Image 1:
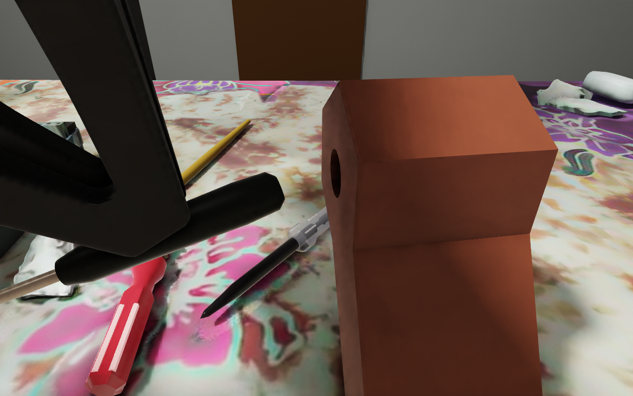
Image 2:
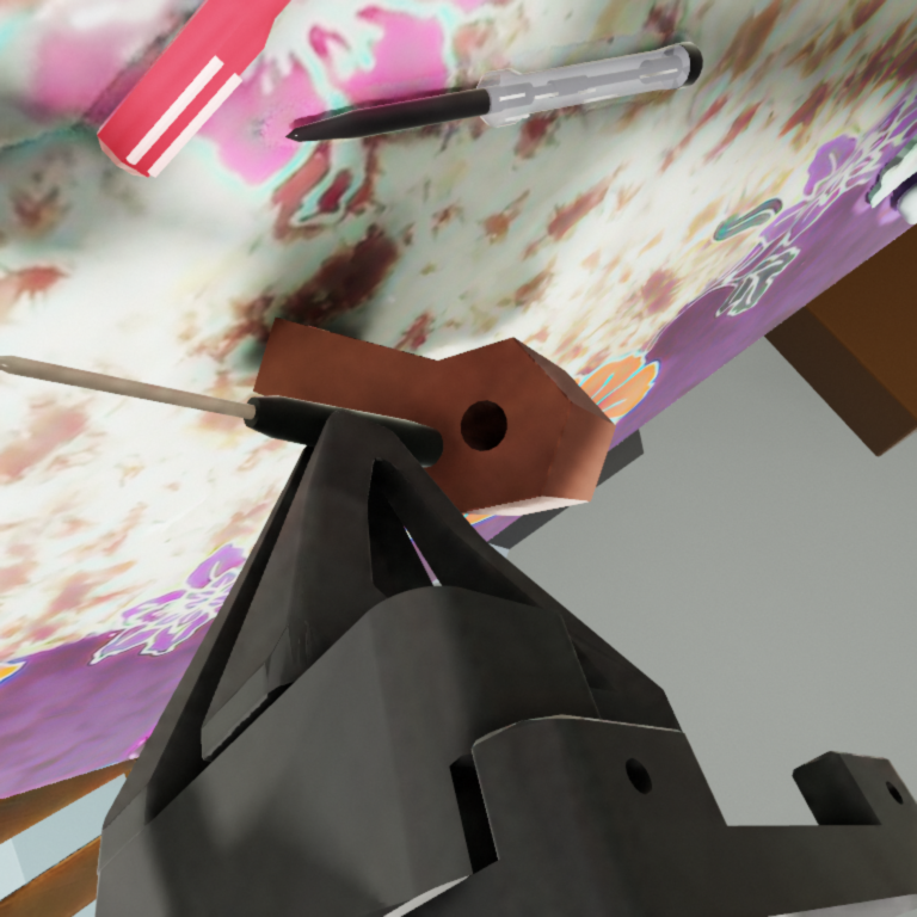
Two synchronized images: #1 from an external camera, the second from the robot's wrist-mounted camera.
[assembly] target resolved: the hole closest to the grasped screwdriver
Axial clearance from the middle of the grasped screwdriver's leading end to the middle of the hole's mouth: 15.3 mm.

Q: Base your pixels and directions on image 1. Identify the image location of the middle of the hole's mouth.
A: [335, 173]
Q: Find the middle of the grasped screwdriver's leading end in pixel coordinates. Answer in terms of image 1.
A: [280, 188]
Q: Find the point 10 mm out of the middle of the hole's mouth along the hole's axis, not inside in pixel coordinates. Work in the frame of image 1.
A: [297, 175]
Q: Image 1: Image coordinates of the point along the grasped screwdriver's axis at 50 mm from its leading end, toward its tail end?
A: [58, 274]
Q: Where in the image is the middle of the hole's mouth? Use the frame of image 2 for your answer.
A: [483, 425]
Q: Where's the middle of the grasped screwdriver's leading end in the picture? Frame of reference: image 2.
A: [434, 448]
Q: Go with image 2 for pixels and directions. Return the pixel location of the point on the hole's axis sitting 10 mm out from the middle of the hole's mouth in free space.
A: [466, 420]
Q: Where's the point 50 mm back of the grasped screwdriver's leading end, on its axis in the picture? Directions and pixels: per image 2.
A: [246, 411]
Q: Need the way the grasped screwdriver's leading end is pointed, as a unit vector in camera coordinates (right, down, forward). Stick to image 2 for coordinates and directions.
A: [0.68, 0.13, 0.72]
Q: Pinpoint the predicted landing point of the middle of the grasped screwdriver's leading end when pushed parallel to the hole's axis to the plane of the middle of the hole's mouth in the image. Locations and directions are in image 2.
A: [462, 454]
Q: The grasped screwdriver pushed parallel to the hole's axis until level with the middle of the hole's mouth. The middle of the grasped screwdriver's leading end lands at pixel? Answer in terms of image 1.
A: [343, 183]
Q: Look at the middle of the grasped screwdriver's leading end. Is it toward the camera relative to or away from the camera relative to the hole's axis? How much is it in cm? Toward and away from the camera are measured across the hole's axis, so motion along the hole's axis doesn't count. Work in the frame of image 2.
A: Away, 0.38 cm
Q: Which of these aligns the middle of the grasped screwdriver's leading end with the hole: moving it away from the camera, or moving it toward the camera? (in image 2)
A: Toward
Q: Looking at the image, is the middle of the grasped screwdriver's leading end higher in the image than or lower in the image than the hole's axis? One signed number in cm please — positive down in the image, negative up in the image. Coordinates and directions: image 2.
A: +0.85
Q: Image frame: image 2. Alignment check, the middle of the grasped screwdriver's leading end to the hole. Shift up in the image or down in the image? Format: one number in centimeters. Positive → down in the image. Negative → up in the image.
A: -0.85
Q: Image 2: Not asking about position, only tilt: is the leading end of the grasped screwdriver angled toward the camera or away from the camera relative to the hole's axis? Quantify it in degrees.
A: Toward, 17°
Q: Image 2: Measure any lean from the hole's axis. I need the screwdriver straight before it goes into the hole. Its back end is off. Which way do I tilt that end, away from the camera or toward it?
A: Toward the camera.
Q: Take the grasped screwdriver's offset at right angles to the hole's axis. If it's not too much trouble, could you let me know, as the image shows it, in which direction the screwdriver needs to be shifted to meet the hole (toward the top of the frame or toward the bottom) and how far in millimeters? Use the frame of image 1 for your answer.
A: Toward the top of the frame, 2.7 mm
